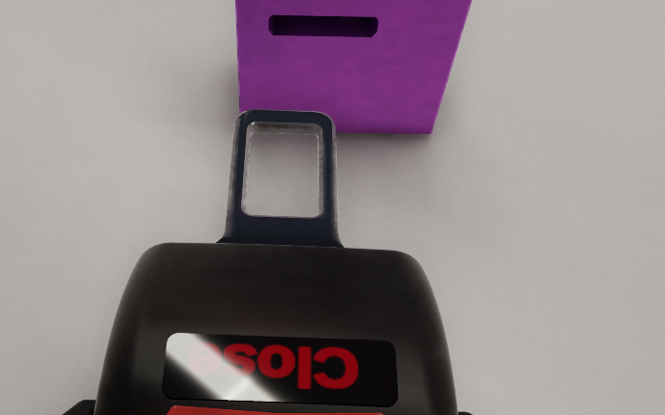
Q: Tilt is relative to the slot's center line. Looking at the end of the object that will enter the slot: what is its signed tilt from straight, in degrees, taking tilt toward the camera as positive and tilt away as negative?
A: -9°
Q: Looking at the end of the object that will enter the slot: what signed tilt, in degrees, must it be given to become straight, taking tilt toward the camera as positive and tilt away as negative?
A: 9°
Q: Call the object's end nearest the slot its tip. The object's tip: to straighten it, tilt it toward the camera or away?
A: Toward, by 9°.
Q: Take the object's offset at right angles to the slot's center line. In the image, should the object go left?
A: No
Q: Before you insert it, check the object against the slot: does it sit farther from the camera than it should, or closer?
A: Farther
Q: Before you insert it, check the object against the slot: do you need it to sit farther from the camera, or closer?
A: Closer
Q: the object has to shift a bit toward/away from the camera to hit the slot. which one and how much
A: toward, 3.9 mm
